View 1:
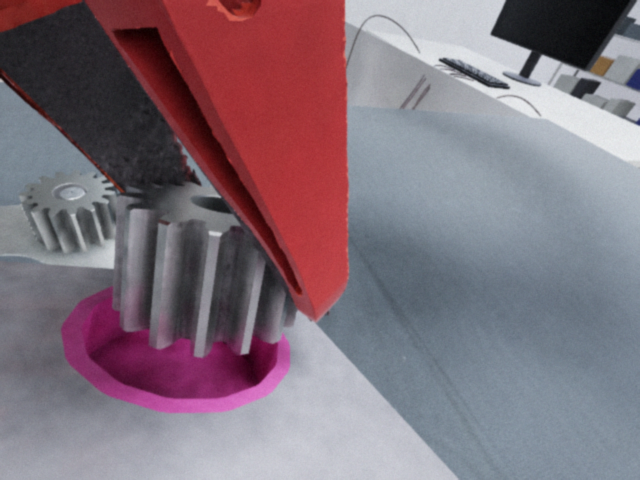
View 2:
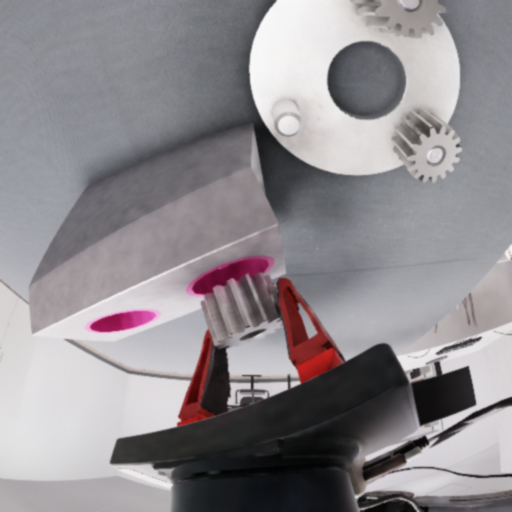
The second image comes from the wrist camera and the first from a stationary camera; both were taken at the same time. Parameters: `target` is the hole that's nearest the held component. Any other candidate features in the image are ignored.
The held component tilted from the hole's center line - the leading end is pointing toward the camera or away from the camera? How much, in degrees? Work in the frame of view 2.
away, 8 degrees

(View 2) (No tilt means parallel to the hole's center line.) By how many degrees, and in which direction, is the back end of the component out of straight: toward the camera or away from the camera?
8°, toward the camera

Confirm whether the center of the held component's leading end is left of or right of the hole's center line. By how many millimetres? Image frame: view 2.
right, 0.2 mm

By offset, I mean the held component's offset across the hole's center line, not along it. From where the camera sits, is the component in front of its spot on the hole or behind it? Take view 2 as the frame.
behind

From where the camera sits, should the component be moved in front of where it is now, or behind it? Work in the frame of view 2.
in front
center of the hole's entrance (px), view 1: [191, 330]
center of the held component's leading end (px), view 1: [212, 302]
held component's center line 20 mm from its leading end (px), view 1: [223, 227]
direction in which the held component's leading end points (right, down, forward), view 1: [-0.22, 0.93, 0.29]
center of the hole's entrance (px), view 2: [231, 278]
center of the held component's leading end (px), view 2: [236, 292]
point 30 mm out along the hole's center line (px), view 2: [250, 329]
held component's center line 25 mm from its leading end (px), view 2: [252, 333]
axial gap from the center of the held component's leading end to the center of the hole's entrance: 8.1 mm
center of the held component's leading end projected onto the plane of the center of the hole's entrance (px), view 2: [231, 279]
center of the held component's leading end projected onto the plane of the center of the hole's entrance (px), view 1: [203, 330]

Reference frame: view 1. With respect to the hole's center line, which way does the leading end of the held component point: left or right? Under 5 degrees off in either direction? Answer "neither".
right

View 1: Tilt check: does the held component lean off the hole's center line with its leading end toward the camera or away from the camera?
away
